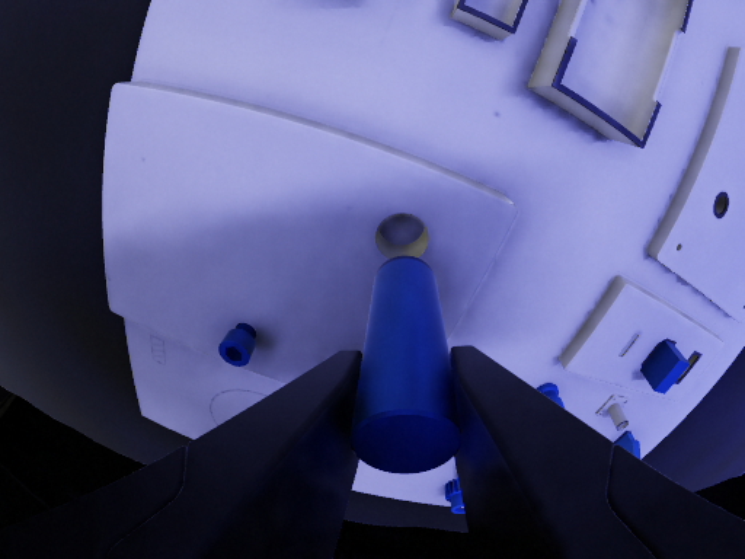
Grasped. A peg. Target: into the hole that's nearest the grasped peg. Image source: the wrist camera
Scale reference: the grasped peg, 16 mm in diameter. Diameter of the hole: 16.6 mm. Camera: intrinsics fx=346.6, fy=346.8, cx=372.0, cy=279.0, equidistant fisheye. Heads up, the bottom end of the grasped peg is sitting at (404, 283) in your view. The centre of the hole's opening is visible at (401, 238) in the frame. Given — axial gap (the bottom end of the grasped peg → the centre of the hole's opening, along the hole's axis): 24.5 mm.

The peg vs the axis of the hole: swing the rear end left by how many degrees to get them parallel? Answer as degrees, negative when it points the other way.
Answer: 0
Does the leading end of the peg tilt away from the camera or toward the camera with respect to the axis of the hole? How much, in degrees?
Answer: away, 2°
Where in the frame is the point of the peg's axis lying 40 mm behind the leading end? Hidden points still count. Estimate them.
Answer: (405, 398)
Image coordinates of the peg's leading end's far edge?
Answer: (405, 309)
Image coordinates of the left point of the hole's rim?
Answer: (375, 239)
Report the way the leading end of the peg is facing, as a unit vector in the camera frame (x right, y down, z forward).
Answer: [0.07, -0.46, 0.89]
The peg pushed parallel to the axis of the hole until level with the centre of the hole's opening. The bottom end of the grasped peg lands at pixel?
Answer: (403, 245)
